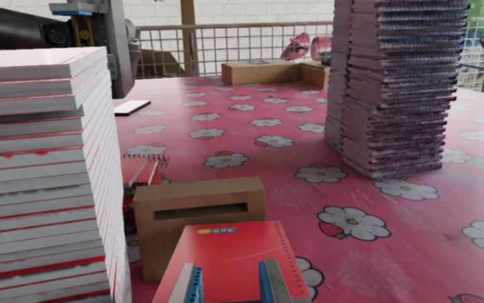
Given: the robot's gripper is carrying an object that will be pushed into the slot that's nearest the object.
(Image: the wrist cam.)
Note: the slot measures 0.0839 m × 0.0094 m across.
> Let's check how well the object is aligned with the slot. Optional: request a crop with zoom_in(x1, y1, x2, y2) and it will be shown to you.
zoom_in(110, 63, 350, 303)
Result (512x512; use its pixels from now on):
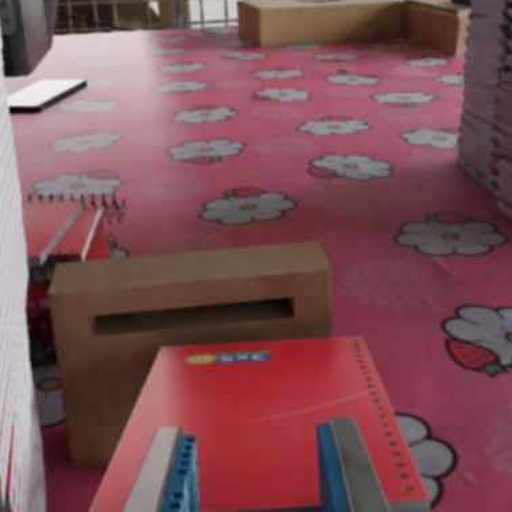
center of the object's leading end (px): (261, 348)
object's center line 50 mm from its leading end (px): (261, 394)
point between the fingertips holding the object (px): (258, 470)
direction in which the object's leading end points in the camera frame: [-0.02, -0.10, 0.99]
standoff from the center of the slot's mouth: 18.6 mm
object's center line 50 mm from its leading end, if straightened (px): (280, 425)
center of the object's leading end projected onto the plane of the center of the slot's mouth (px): (256, 325)

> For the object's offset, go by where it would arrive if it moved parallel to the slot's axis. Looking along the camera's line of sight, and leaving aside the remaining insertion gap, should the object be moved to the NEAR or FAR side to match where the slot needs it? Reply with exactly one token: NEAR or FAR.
NEAR

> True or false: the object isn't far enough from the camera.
False

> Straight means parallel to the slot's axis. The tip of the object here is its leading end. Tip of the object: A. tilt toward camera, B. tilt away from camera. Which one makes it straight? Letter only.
A

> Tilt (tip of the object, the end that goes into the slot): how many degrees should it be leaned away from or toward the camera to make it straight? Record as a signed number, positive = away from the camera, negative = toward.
-14.2°

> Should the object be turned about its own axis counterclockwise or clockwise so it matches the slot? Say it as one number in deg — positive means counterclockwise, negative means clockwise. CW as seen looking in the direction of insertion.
-0.2

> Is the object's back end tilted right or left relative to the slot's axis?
left

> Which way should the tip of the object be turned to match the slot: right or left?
Left
